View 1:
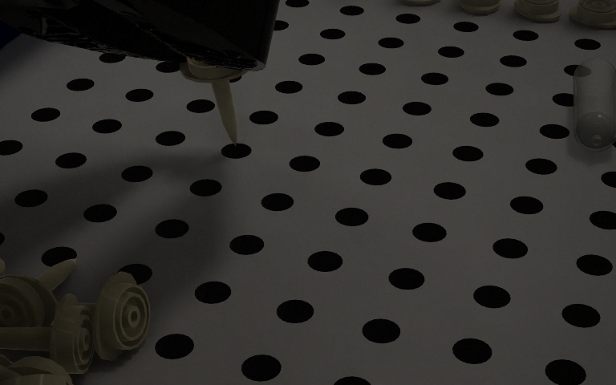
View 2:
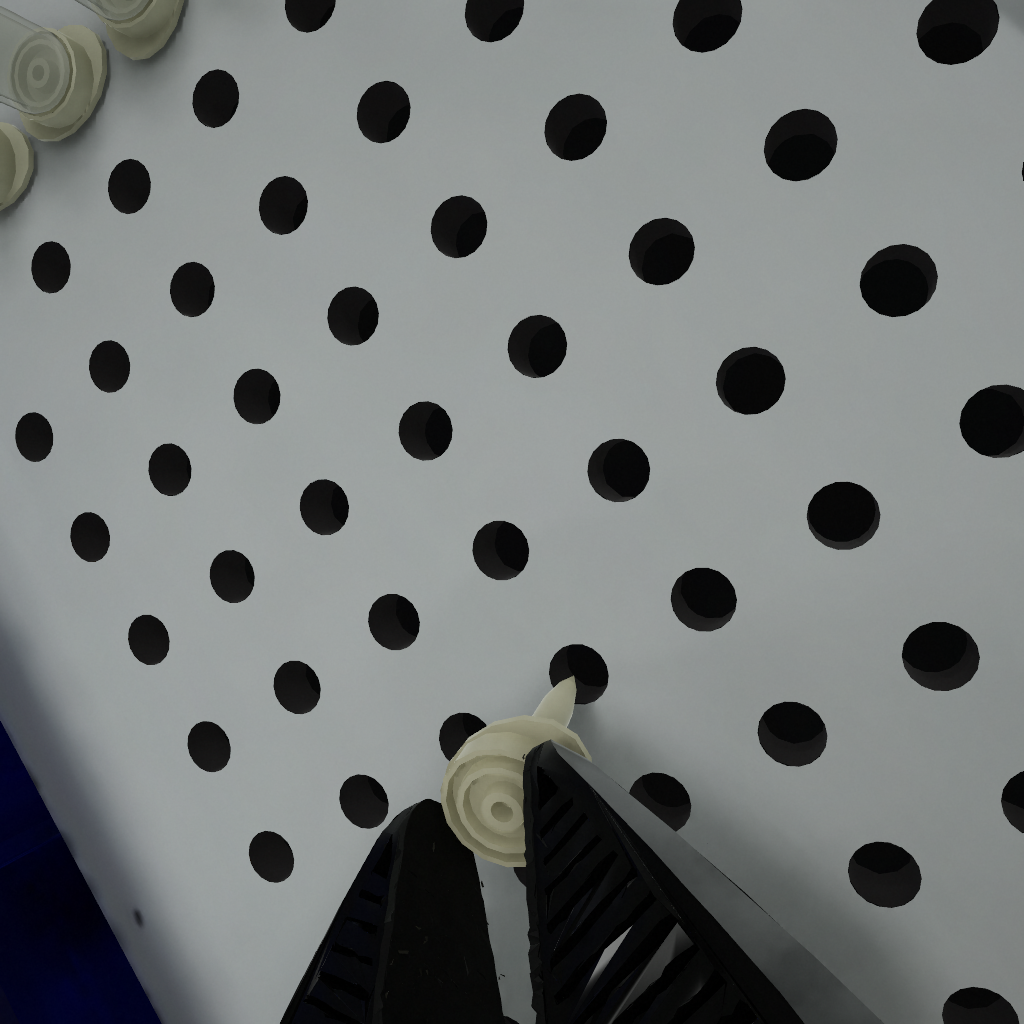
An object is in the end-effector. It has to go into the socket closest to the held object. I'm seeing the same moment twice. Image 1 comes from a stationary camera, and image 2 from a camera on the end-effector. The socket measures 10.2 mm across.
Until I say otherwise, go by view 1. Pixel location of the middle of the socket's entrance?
(236, 150)
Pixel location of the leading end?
(235, 146)
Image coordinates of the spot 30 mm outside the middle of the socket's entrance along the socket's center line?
(232, 70)
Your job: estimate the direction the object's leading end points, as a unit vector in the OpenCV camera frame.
[0.15, 0.75, 0.64]
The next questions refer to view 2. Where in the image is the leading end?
(574, 675)
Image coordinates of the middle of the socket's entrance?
(578, 674)
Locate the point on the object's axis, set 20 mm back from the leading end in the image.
(541, 736)
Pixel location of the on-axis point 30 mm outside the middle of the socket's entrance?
(521, 730)
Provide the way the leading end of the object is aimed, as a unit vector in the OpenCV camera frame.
[0.30, -0.27, 0.92]
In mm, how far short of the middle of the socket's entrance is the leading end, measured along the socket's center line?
1.4 mm
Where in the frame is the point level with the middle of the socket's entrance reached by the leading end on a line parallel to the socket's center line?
(576, 673)
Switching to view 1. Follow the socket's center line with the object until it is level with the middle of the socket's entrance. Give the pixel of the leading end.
(236, 150)
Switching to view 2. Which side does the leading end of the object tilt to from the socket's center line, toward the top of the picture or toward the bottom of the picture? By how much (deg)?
Up, 11 degrees
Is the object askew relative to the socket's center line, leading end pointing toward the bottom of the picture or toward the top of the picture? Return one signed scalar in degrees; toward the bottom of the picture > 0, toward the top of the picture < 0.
-11
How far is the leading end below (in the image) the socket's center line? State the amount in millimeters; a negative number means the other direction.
-0.1
